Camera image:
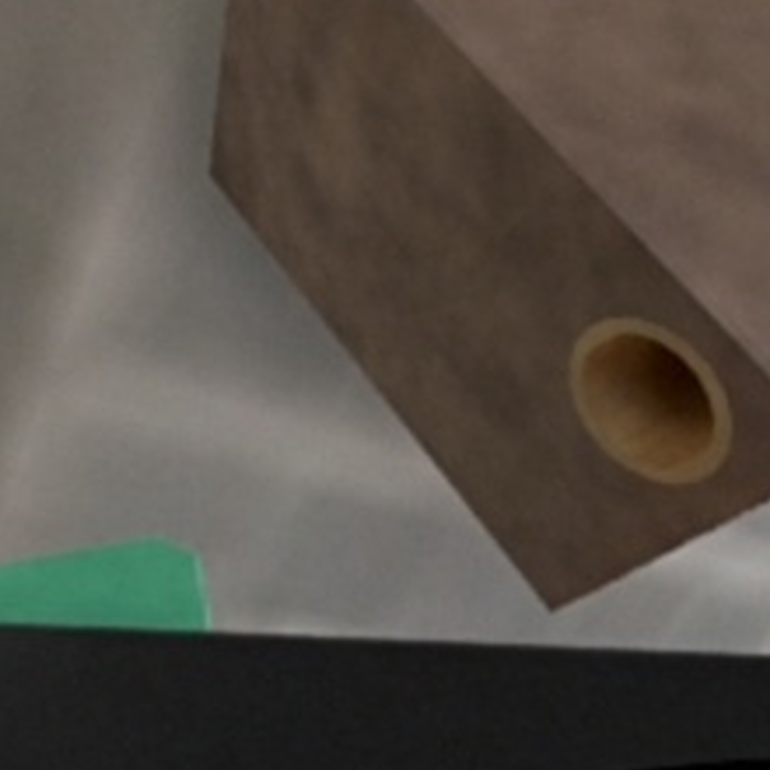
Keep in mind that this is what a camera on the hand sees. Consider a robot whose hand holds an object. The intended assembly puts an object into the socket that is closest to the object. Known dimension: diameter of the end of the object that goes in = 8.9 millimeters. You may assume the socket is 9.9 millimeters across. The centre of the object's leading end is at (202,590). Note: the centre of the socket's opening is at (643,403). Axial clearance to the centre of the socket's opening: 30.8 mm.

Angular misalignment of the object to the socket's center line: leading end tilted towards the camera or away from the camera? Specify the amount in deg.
Towards, 16 degrees
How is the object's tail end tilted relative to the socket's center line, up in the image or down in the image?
Up
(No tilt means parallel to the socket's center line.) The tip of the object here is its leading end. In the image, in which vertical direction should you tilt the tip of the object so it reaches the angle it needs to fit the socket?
Up
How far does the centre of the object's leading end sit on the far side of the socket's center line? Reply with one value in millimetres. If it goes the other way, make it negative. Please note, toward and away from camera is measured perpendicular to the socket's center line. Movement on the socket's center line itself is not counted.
4.0
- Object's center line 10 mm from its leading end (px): (60,616)
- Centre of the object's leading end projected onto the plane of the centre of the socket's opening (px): (571,371)
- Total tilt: 26 degrees
